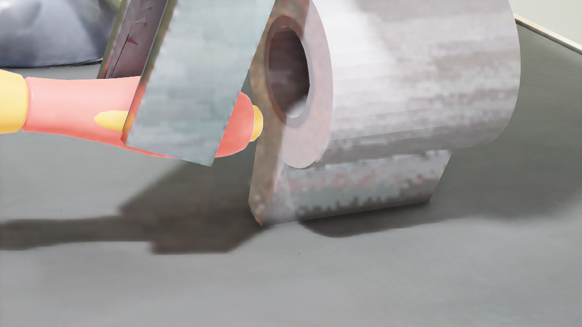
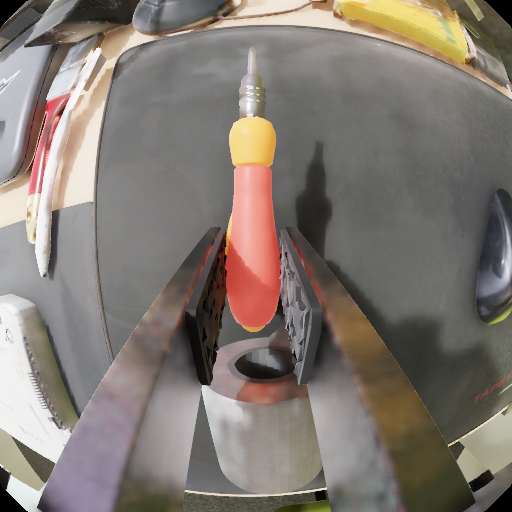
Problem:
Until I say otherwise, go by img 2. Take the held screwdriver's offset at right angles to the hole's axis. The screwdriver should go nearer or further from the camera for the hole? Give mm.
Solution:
Nearer, 11.7 mm.

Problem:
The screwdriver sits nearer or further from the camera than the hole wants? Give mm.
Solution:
Further, 11.7 mm.

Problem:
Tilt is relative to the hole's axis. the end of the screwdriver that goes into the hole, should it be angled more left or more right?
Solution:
right

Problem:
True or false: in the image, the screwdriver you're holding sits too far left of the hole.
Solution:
True

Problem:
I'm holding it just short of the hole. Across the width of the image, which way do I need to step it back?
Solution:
To the right.

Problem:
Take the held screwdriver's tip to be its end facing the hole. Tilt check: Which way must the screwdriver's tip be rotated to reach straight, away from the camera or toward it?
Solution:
The tip must be rotated 10° toward the camera.

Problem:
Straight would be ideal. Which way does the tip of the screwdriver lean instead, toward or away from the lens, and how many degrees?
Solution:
Away from the lens, 10°

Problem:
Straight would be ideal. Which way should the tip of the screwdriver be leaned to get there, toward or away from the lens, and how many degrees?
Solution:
Toward the lens, 10°
